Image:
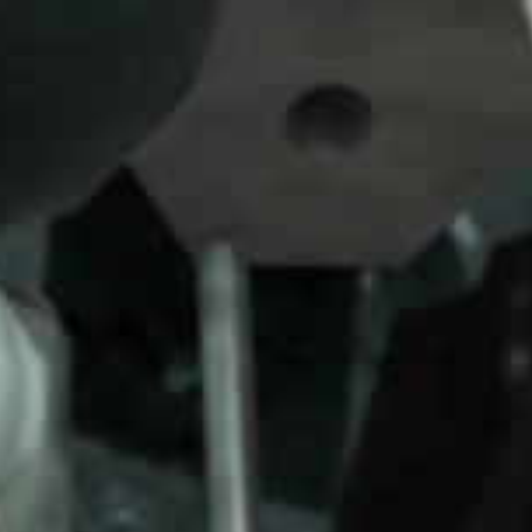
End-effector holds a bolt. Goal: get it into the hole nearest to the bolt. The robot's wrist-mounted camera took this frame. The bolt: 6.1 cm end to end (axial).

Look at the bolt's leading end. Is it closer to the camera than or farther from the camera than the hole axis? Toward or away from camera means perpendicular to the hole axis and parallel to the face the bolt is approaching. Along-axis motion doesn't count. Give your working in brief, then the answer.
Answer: Leading end at [221, 252], hole at [328, 121]
Gap along the axis ≈ 19.0 mm
Pushed straight in, it lands at [217, 98]
Its miss has a component of 35.7 px closer to the camera
Scale that way ≈ 8.48 px/mm
Offset = 35.7 / 8.48 = 4.2 mm
Answer: Closer
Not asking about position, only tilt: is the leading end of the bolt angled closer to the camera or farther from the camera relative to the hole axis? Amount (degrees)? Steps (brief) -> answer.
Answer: If it were straight, the bolt would be seen about 47° from end-on
It's seen about 57° from end-on
Its rear end leans 57 - 47 = 10° farther from the camera, so its leading end points closer to the camera
Answer: Closer, 10°
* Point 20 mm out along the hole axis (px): [341, 282]
